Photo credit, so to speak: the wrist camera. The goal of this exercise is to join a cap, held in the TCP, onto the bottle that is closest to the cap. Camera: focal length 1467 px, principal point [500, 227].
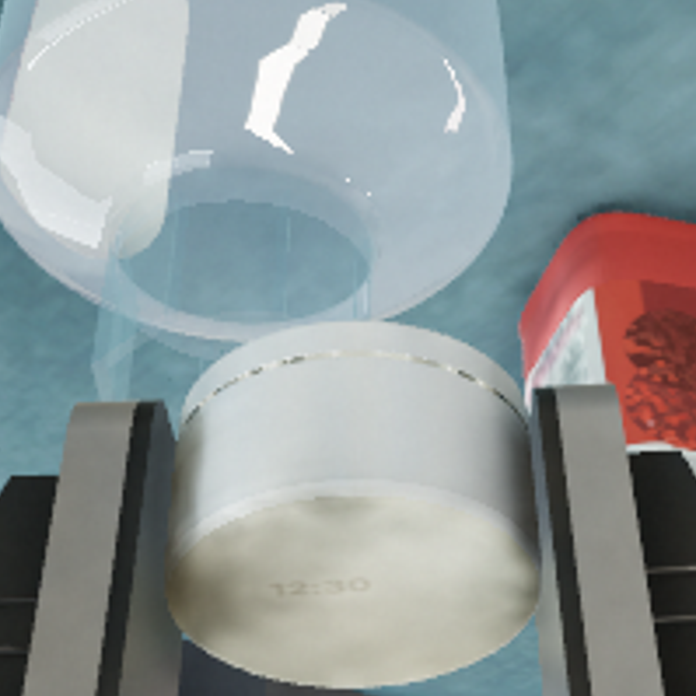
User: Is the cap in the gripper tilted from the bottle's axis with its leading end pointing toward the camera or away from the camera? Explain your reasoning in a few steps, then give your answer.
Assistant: Leading end at [356, 430]
10 mm back along its center line: [355, 525]
If it were straight, that would be at [356, 528]
The difference has a component of 2.9 px toward the camera
At about 5.92 px/mm, that's 2.9 / 5.92 = 0.5 mm
Its back end leans asin(0.5 / 10) = 3° that way, so its leading end points away from the camera
Final answer: Away
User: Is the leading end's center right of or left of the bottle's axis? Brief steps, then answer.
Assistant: Leading end at [356, 430], bottle at [236, 395]
Gap along the axis ≈ 4.2 mm
Pushed straight on, it lands at [357, 392]
Its miss has a component of 120.8 px right
Scale that way ≈ 10.93 px/mm
Offset = 120.8 / 10.93 = 11.1 mm
Final answer: Right
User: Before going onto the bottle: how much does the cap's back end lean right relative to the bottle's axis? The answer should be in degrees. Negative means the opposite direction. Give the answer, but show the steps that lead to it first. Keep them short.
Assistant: Leading end at [356, 430]
10 mm back along its center line: [355, 525]
If it were straight, that would be at [356, 528]
The difference has a component of 0.8 px left
At about 11.65 px/mm, that's 0.8 / 11.65 = 0.1 mm
Its back end leans asin(0.1 / 10) = 1° that way, so its leading end points right
Final answer: -1
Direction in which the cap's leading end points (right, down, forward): [-0.06, -0.72, 0.69]
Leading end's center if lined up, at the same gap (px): [233, 433]
